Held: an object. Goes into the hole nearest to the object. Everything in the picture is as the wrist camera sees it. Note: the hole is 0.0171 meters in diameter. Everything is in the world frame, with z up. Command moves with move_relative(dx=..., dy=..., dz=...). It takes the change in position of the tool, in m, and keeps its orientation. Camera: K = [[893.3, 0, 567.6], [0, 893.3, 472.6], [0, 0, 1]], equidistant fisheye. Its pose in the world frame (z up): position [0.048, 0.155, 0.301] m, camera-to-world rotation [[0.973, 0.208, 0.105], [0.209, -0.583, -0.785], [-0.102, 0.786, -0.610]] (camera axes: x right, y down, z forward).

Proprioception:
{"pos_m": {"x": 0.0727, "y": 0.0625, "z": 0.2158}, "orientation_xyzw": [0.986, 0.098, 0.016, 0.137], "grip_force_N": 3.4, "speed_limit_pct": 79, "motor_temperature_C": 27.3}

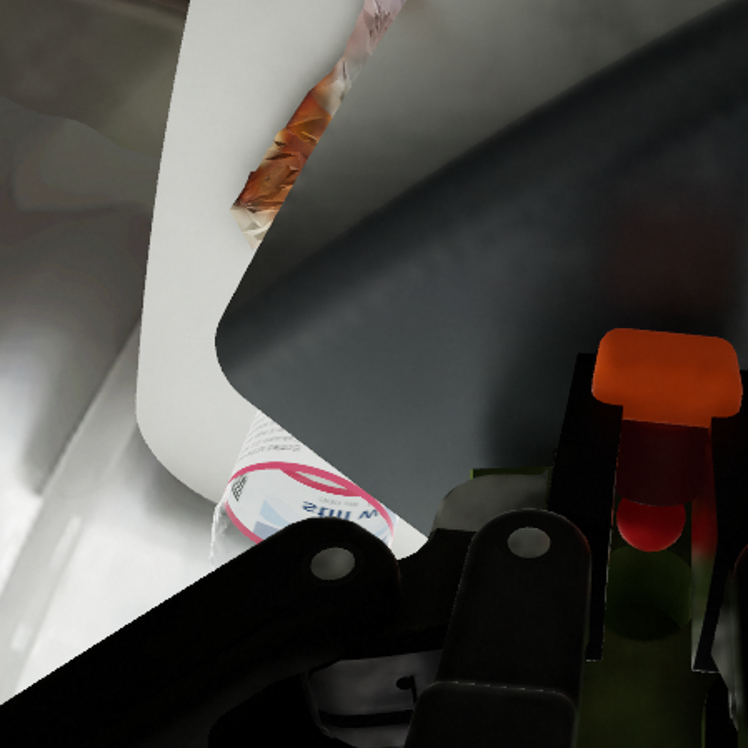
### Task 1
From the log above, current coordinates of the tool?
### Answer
{"x": 0.0727, "y": 0.0625, "z": 0.2158}
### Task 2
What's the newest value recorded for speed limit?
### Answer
79%
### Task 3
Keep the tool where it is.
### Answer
move_relative(dx=0.0000, dy=0.0000, dz=0.0000)
